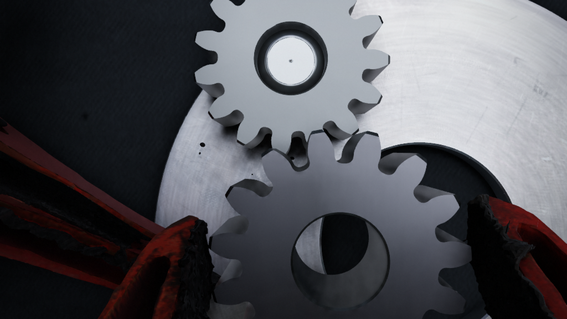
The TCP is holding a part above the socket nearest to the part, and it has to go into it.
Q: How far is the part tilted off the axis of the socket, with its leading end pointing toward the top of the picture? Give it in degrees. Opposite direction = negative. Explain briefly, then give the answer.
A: Leading end at [331, 237]
20 mm back along its center line: [338, 255]
If it were straight, that would be at [340, 252]
The difference has a component of 2.9 px toward the bottom of the picture
At about 5.95 px/mm, that's 2.9 / 5.95 = 0.5 mm
Its tail end leans asin(0.5 / 20) = 1° that way, so its leading end points toward the top of the picture
Answer: 1
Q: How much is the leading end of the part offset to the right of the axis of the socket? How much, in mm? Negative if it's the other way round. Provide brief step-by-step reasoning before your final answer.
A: Leading end at [331, 237], socket at [419, 242]
Gap along the axis ≈ 30.5 mm
Pushed straight in, it lands at [322, 222]
Its miss has a component of 96.9 px left
Scale that way ≈ 3.89 px/mm
Offset = 96.9 / 3.89 = 24.9 mm
Answer: -24.9
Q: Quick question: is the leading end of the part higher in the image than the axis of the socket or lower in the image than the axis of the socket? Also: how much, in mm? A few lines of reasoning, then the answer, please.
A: Leading end at [331, 237], socket at [419, 242]
Gap along the axis ≈ 30.5 mm
Pushed straight in, it lands at [322, 222]
Its miss has a component of 19.9 px toward the top of the picture
Scale that way ≈ 3.89 px/mm
Offset = 19.9 / 3.89 = 5.1 mm
Answer: 5.1 mm higher
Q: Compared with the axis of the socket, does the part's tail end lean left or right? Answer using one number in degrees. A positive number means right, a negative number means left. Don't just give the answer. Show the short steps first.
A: Leading end at [331, 237]
20 mm back along its center line: [338, 255]
If it were straight, that would be at [340, 252]
The difference has a component of 2.2 px left
At about 5.95 px/mm, that's 2.2 / 5.95 = 0.4 mm
Its tail end leans asin(0.4 / 20) = 1° that way, so its leading end points right
Answer: -1
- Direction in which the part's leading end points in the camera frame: [0.03, -0.02, 1.00]
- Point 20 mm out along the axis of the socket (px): [440, 254]
